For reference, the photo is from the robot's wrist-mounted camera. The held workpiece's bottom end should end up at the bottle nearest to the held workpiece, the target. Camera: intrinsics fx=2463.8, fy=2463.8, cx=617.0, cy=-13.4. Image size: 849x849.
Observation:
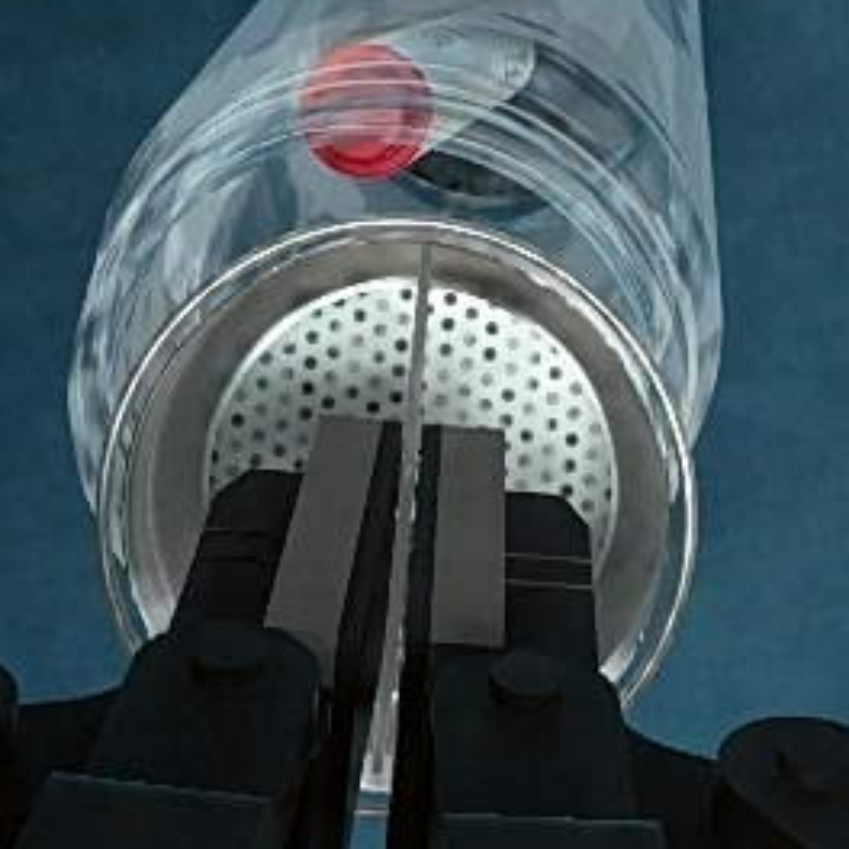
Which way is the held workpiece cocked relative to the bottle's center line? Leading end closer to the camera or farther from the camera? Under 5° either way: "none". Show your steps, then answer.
Leading end at [410, 488]
10 mm back along its center line: [399, 508]
If it were straight, that would be at [398, 533]
The difference has a component of 23.1 px closer to the camera
At about 10.95 px/mm, that's 23.1 / 10.95 = 2.1 mm
Its back end leans asin(2.1 / 10) = 12° that way, so its leading end points farther from the camera
=> Farther
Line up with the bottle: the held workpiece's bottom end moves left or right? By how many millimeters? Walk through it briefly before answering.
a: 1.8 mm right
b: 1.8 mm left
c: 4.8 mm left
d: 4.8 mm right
Leading end at [410, 488], bottle at [376, 415]
Gap along the axis ≈ 13.7 mm
Pushed straight in, it lands at [424, 432]
Its miss has a component of 51.0 px right
Scale that way ≈ 10.52 px/mm
Offset = 51.0 / 10.52 = 4.8 mm
=> c
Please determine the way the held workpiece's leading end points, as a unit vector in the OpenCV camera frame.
[0.01, 0.03, 1.00]
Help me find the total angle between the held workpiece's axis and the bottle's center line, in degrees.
13°
